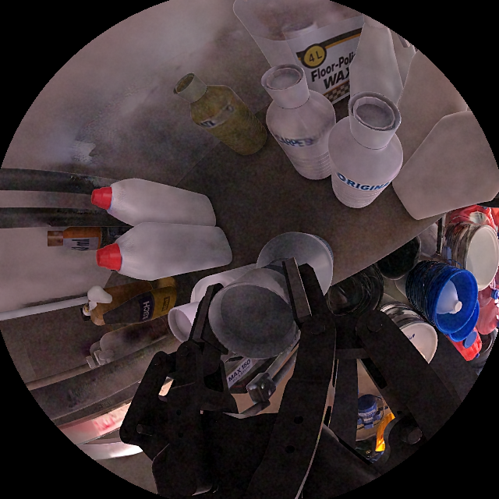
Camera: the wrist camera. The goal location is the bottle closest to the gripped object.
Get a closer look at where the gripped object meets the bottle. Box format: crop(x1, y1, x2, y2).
crop(200, 230, 320, 350)
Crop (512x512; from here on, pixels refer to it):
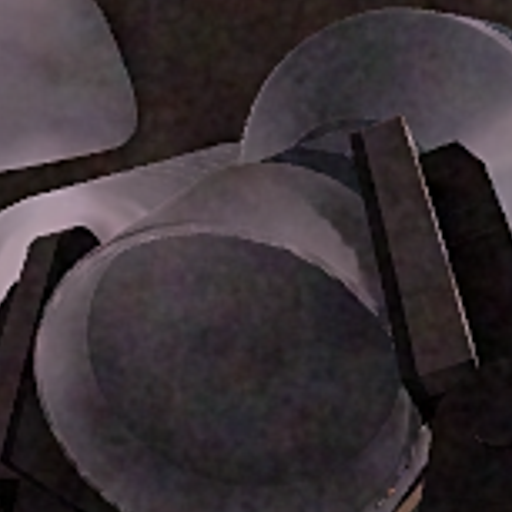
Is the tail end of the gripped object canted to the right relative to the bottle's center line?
Yes
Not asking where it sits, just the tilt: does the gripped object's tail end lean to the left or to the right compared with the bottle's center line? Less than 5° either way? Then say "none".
Right
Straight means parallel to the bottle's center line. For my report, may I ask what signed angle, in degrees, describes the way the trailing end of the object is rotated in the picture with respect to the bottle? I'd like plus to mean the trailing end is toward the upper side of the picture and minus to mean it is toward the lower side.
-5°
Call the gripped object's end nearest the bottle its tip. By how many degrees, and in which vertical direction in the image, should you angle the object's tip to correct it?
5° down
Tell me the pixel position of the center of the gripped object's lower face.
(271, 287)
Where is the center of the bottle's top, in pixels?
(309, 244)
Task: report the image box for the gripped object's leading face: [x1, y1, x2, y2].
[145, 159, 405, 399]
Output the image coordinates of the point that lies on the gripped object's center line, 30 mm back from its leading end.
(222, 396)
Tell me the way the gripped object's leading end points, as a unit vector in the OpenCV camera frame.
[0.24, -0.15, 0.96]
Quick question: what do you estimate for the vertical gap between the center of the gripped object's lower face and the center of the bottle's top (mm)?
23.4 mm
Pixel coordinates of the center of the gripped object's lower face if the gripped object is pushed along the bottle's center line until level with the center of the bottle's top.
(323, 247)
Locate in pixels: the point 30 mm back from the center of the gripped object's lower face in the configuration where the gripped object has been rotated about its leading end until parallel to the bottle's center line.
(165, 365)
